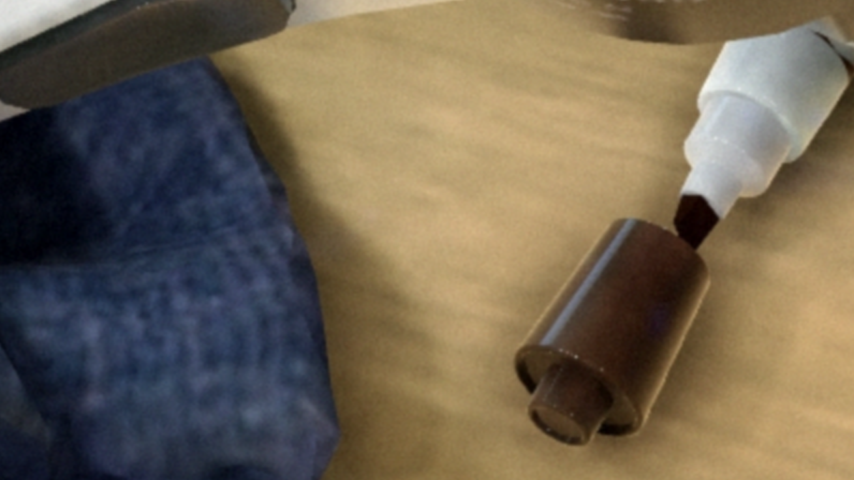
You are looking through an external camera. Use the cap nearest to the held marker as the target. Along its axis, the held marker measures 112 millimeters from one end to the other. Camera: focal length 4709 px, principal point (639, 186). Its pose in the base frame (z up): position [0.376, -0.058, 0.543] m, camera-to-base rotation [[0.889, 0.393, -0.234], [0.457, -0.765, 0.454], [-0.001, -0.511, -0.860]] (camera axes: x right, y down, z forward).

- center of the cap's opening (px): (658, 254)
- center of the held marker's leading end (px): (681, 246)
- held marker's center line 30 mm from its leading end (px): (782, 75)
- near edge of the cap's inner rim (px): (671, 233)
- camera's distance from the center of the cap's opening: 61.5 cm
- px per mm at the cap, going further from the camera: 3.4
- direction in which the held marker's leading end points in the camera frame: [-0.46, 0.76, -0.46]

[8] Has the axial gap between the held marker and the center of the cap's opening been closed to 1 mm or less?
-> no
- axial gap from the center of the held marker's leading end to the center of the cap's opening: 2.8 mm
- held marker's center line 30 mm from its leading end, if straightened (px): (782, 74)
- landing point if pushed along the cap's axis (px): (671, 263)

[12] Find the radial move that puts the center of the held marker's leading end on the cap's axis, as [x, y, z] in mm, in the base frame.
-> [-1.8, 0.0, 0.9]

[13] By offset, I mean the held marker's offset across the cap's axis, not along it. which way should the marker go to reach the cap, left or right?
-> left

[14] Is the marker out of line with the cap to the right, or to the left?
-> right

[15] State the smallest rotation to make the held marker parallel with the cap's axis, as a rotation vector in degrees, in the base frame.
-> [0, 0, 0]

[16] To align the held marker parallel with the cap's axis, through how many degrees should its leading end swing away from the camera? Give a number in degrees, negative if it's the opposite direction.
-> 0

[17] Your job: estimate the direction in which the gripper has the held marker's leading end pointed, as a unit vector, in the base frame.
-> [0.00, -1.00, 0.01]
